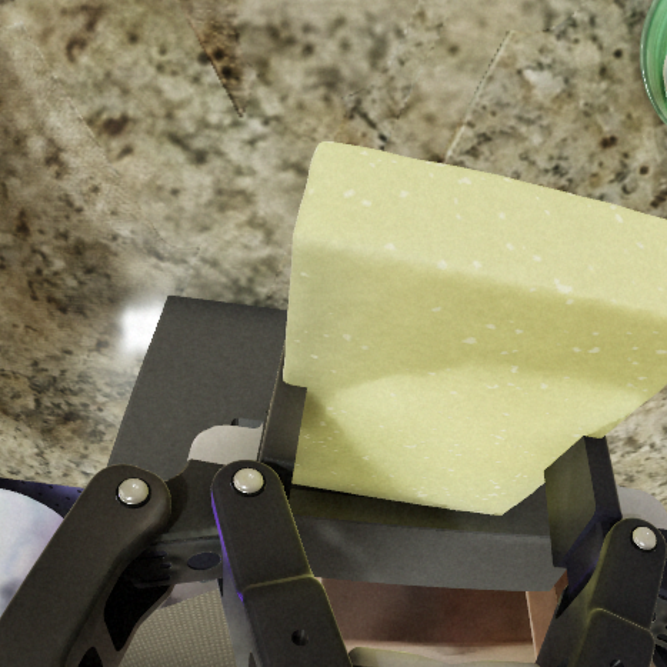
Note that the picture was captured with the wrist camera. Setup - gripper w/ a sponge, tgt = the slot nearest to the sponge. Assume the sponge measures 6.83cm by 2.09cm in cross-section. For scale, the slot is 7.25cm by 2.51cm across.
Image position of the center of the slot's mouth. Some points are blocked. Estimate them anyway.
[345, 462]
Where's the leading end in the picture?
[395, 469]
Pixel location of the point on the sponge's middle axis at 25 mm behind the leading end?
[412, 440]
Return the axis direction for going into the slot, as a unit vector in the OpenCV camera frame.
[-0.17, 0.73, 0.66]
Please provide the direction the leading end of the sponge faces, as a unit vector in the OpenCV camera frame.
[-0.14, 0.45, 0.88]
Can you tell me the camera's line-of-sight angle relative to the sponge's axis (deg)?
21
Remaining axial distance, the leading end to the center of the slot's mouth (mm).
4.1 mm
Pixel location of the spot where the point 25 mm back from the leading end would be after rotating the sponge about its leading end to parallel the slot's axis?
[414, 411]
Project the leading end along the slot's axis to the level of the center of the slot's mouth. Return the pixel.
[392, 477]
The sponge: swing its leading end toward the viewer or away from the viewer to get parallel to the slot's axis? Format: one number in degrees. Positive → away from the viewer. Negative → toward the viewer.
-21
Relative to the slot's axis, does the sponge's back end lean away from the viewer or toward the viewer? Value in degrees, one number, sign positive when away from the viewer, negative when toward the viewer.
-21
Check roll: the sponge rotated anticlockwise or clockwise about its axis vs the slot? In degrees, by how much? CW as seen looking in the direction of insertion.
4° clockwise
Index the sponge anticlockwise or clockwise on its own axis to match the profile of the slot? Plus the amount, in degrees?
4° anticlockwise
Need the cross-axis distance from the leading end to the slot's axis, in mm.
15.1
